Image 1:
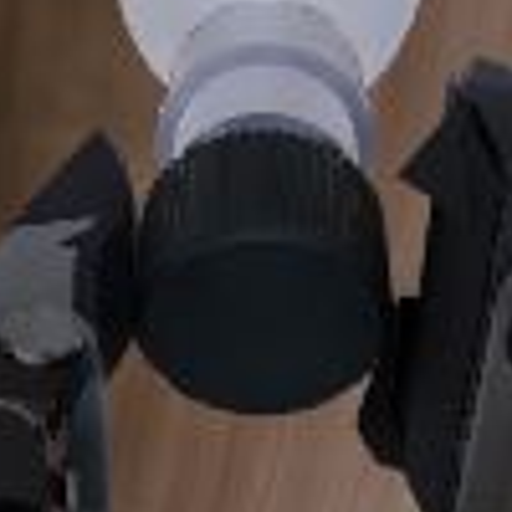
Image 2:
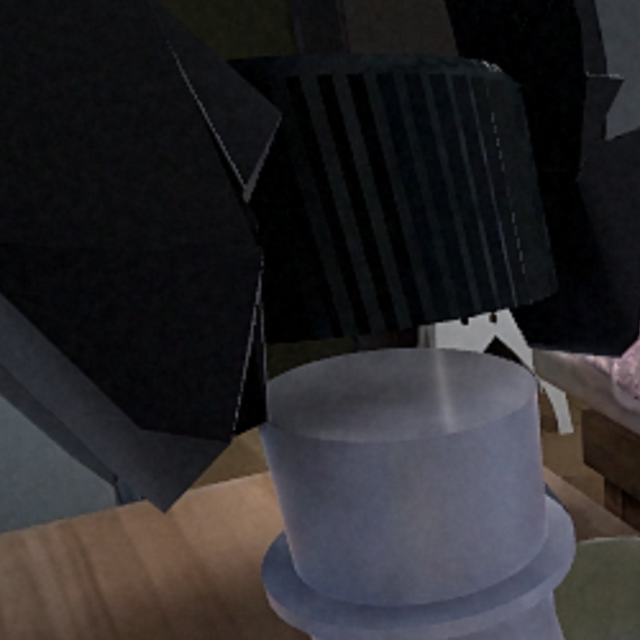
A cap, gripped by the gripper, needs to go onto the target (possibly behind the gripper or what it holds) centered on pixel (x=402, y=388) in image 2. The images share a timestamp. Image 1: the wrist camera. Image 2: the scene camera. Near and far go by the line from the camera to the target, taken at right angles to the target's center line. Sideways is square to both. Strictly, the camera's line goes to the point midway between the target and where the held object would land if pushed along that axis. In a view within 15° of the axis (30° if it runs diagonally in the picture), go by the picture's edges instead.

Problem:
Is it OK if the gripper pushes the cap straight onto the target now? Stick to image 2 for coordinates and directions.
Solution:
Not yet. Swing the cap's tail end 6° right and 10° to the near side, pivoting on its leading end. Then push it straight on.
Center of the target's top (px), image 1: (264, 202)
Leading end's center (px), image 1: (262, 228)
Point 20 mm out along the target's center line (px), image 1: (263, 277)
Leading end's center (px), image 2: (393, 310)
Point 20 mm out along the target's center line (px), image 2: (368, 174)
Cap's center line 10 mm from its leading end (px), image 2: (363, 198)
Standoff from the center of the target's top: 8.0 mm
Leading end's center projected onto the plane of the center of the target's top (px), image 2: (405, 388)
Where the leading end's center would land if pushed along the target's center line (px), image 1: (263, 200)
